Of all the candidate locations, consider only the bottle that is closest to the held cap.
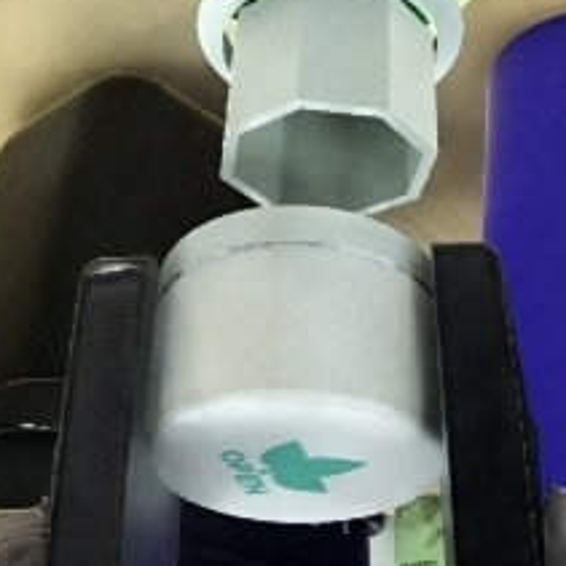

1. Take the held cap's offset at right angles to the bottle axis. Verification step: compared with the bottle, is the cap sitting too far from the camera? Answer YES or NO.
YES
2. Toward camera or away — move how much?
3.4 mm toward the camera.
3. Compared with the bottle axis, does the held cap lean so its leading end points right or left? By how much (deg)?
0.9° left
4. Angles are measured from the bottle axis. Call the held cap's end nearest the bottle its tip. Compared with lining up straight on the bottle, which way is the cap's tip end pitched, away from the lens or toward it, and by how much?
Away from the lens, 7.9°
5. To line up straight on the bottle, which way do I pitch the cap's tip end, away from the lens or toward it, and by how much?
Toward the lens, 7.9°
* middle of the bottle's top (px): [325, 165]
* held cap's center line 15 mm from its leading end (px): [296, 417]
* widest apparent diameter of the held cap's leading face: 279 px
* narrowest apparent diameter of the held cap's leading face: 157 px
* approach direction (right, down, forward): [0.01, -0.82, 0.58]
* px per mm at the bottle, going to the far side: 5.0
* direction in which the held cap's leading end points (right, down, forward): [-0.01, -0.73, 0.68]
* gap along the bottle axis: 13.9 mm
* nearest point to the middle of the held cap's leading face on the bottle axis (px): [322, 278]
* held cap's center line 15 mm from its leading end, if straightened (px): [294, 425]
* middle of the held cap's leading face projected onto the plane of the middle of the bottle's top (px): [304, 181]
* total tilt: 8.0°
